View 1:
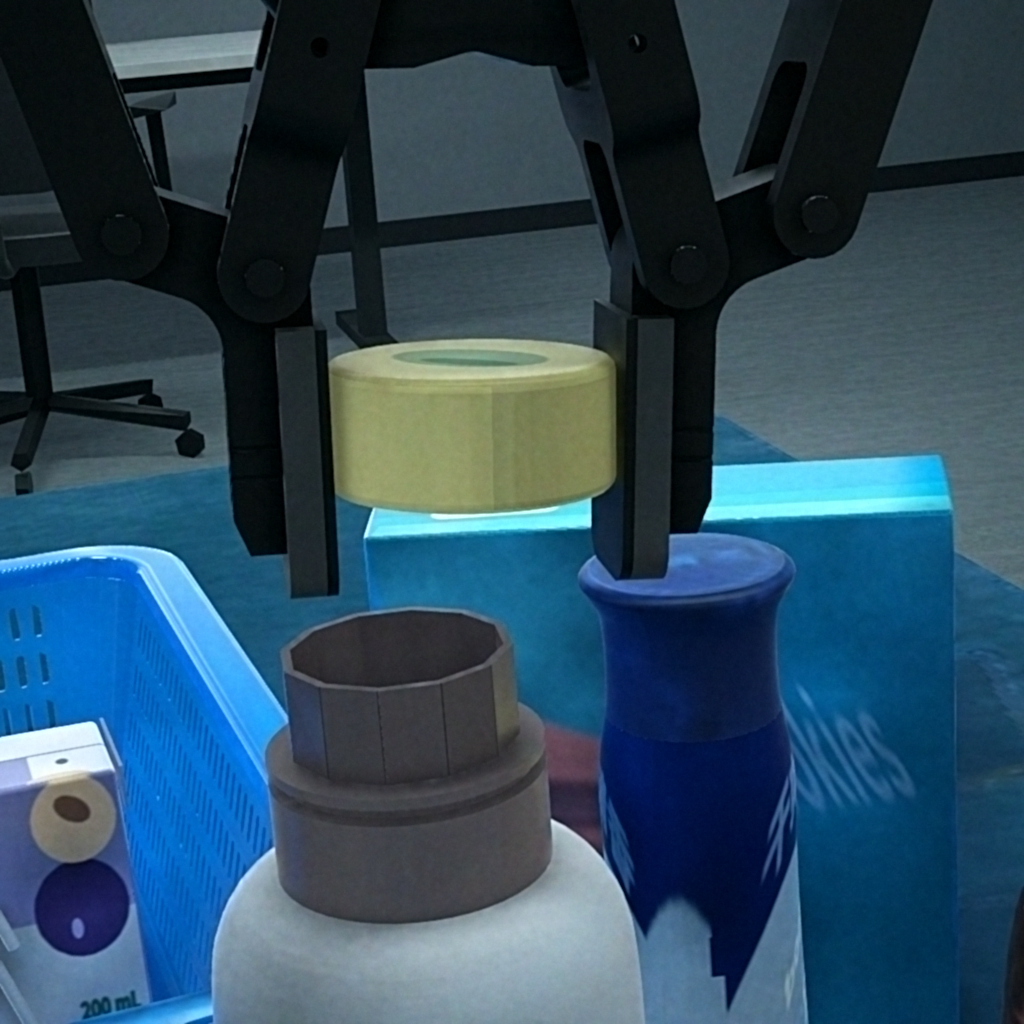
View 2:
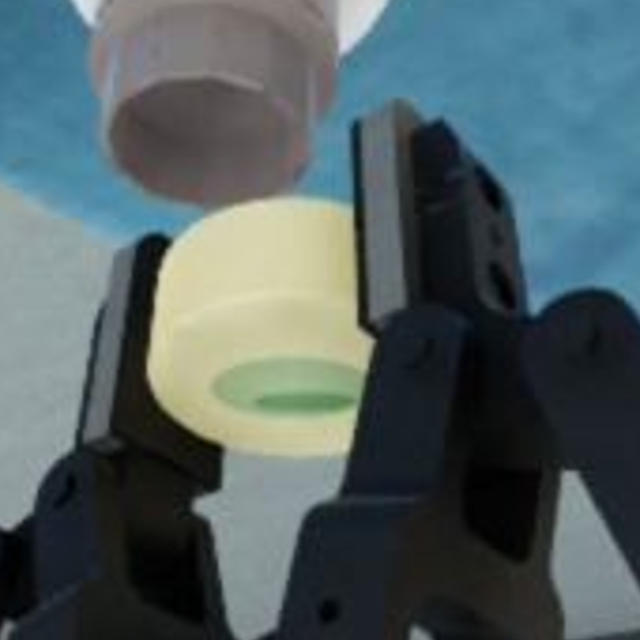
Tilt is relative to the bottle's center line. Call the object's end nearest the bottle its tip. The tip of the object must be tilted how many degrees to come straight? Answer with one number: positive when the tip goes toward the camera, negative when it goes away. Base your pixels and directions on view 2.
+5°

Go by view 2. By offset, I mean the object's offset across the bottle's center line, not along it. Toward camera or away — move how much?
1.2 mm away from the camera.

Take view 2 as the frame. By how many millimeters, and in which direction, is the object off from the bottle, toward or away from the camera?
1.2 mm toward the camera

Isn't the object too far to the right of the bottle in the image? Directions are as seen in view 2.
Yes

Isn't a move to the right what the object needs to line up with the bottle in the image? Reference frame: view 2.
No

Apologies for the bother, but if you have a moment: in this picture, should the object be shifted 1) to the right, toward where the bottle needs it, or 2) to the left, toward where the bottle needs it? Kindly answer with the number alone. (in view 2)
2
